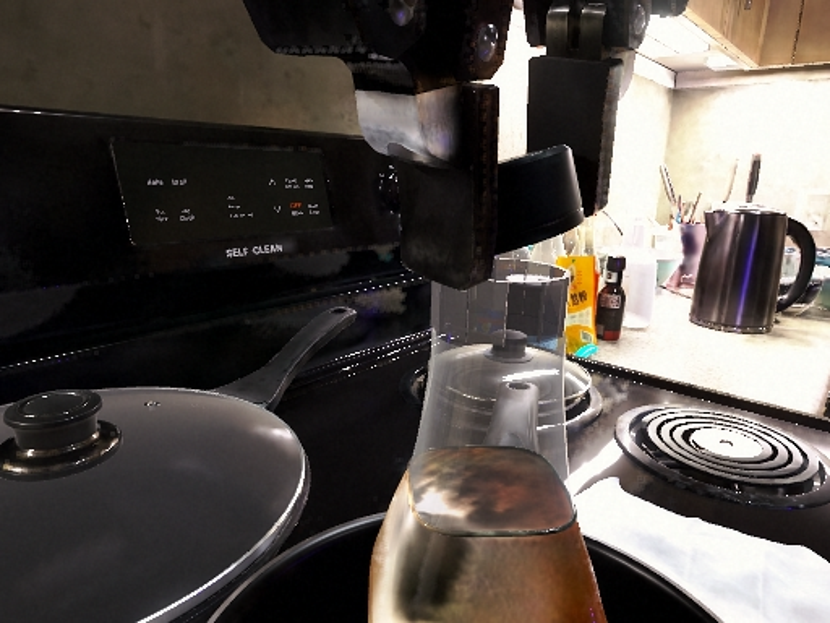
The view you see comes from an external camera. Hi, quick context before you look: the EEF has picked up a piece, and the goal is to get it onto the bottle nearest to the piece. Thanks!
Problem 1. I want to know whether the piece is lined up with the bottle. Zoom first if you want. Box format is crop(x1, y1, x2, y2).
crop(420, 140, 660, 380)
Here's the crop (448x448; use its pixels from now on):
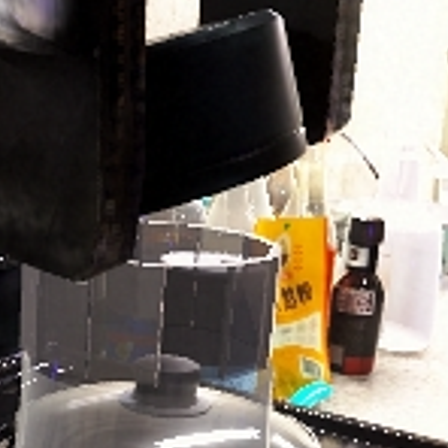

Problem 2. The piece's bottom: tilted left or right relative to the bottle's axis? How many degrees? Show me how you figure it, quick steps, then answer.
Bottom at (156, 194)
10 mm back along its center line: (139, 121)
If it were straight, that would be at (161, 118)
The difference has a component of 22.0 px left
At about 7.7 px/mm, that's 22.0 / 7.7 = 2.9 mm
Its back end leans asin(2.9 / 10) = 17° that way, so its bottom points right
Final answer: 17° right
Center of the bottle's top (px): (152, 240)
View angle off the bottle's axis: 80°
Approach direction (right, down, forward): [-0.02, 0.97, 0.25]
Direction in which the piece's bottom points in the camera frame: [0.26, 0.94, 0.24]
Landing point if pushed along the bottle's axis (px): (153, 240)
